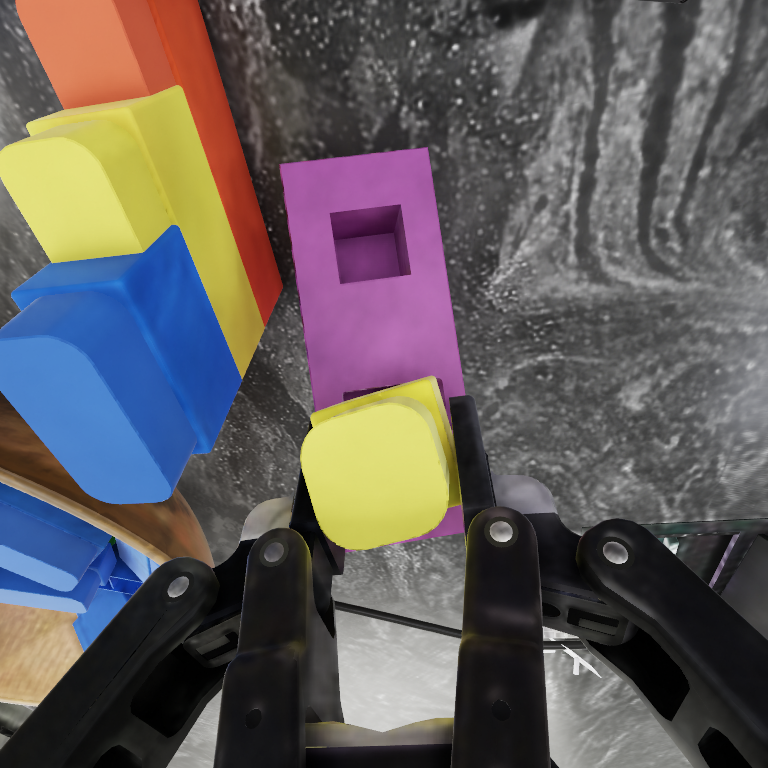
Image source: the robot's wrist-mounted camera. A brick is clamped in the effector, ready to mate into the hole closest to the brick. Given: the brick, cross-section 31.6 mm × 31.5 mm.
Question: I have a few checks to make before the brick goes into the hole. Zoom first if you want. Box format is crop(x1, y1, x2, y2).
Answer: crop(300, 310, 560, 570)
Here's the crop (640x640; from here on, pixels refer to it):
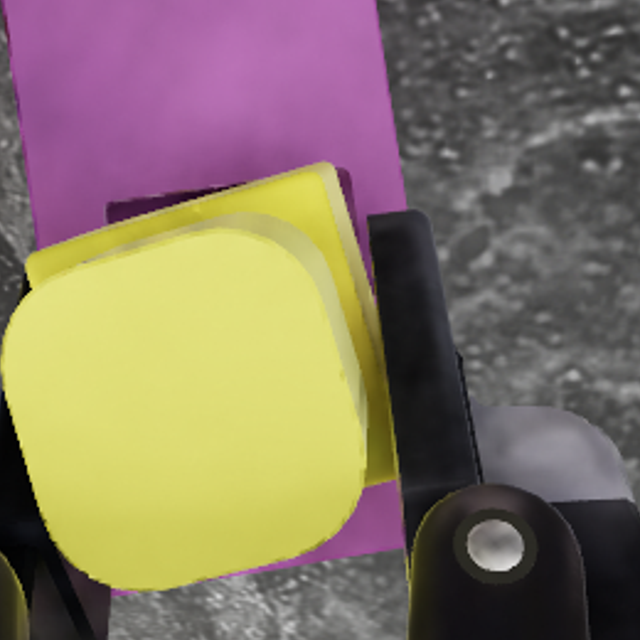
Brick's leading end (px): (250, 308)
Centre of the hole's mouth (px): (244, 308)
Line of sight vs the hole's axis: 7°

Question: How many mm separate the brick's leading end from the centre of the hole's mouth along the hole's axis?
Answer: Unclear from nearly end-on: about 5 to 22 mm. A side view would settle it.
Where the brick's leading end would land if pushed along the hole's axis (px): (244, 304)
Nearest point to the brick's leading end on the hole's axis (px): (249, 313)

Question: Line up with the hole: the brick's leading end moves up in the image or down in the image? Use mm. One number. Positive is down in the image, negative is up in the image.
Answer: +1

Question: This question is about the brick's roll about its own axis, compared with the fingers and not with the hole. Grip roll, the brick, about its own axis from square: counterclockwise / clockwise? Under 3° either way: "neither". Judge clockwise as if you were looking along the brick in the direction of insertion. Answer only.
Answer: Counterclockwise

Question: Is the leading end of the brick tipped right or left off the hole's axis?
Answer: Right

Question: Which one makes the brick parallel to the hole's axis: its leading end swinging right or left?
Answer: Left

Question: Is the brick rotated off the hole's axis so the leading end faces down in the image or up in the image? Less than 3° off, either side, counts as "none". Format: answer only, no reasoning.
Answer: Up

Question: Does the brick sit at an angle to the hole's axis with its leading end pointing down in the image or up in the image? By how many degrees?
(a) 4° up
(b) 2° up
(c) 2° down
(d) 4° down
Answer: a

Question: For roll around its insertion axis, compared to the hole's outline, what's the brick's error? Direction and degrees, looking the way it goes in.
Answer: Counterclockwise 8°
